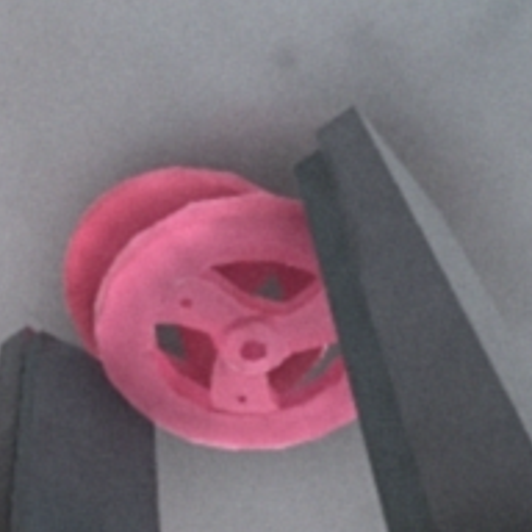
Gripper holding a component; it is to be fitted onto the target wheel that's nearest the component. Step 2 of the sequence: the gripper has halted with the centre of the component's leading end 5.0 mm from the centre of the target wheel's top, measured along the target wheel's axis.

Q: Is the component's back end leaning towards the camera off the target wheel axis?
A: No

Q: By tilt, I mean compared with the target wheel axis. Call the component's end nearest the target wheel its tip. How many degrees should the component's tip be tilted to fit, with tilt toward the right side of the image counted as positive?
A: 11°

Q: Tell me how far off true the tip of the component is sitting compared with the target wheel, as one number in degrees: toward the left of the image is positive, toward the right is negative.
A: 11°

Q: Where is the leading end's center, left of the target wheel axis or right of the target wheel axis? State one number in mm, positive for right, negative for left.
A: +6.0

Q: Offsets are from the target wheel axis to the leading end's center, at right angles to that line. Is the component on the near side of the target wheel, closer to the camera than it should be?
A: Yes

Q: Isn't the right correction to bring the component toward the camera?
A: No

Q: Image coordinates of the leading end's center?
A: (252, 318)

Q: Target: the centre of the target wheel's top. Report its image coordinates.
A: (192, 310)

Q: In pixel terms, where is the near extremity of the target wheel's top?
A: (229, 190)

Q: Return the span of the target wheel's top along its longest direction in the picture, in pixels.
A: 276

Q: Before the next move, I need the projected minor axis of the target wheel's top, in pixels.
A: 227

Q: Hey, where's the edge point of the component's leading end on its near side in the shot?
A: (298, 191)

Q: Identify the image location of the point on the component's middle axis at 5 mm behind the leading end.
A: (253, 351)

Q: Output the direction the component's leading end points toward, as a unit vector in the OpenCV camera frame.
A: [-0.08, -0.47, 0.88]

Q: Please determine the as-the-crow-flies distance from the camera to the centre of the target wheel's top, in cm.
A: 9.0 cm

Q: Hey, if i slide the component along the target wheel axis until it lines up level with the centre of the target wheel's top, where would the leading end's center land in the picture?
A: (258, 292)
